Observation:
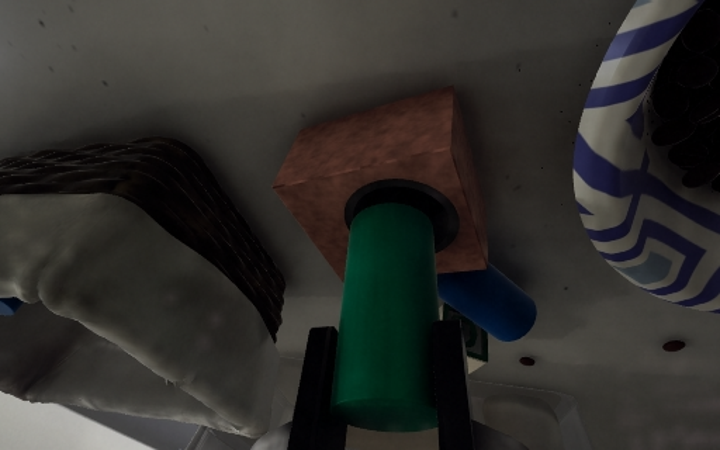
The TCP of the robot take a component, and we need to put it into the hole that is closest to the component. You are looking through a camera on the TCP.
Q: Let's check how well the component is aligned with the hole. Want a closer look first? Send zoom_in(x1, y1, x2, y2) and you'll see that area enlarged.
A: zoom_in(240, 100, 590, 450)
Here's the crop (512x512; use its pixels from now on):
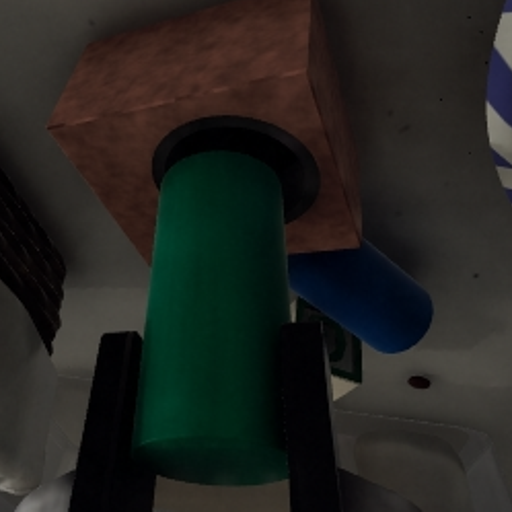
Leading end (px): (220, 191)
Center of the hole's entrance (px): (233, 179)
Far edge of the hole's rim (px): (226, 222)
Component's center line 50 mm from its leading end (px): (215, 403)
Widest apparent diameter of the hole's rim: 142 px
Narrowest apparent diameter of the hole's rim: 96 px
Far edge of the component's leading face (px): (214, 227)
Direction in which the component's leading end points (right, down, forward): [0.07, -0.75, 0.66]
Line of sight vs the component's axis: 49.5°
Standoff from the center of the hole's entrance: 0.0043 m
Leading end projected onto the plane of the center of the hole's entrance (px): (222, 178)
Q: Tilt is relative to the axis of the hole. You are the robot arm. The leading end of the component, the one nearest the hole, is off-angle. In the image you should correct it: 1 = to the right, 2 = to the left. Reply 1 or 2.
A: 1
